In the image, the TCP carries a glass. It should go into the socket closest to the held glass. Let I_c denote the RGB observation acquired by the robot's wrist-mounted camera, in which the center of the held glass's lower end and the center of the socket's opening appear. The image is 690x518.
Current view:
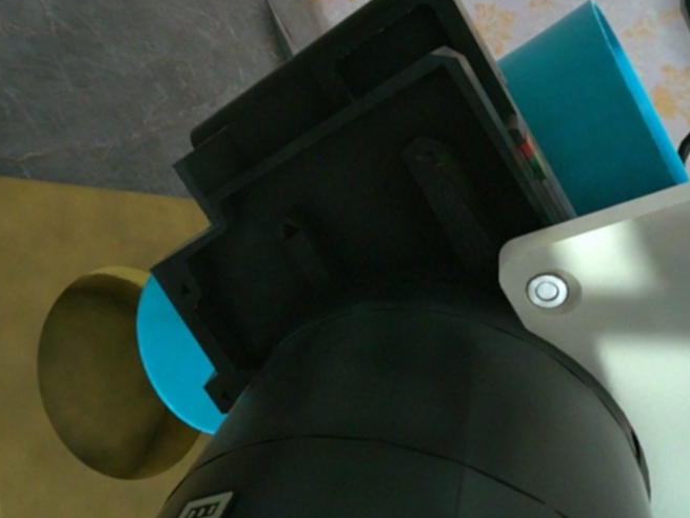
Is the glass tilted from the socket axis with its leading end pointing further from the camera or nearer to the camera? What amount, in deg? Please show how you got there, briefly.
Leading end at [218, 335]
50 mm back along its center line: [311, 298]
If it were straight, that would be at [319, 299]
The difference has a component of 7.1 px nearer to the camera
At about 1.44 px/mm, that's 7.1 / 1.44 = 4.9 mm
Its tail end leans asin(4.9 / 50) = 6° that way, so its leading end points further from the camera
Answer: 6 degrees further

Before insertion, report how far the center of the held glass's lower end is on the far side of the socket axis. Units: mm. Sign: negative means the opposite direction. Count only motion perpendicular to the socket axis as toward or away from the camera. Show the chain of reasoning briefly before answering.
Leading end at [218, 335], socket at [136, 366]
Gap along the axis ≈ 18.2 mm
Pushed straight in, it lands at [187, 347]
Its miss has a component of 53.7 px further from the camera
Scale that way ≈ 1.93 px/mm
Offset = 53.7 / 1.93 = 27.8 mm
Answer: 27.8

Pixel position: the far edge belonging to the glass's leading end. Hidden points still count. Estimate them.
[276, 314]

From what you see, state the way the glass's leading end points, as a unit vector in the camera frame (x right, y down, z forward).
[-0.74, 0.37, 0.56]

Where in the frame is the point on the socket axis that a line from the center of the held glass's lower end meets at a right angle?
[169, 354]
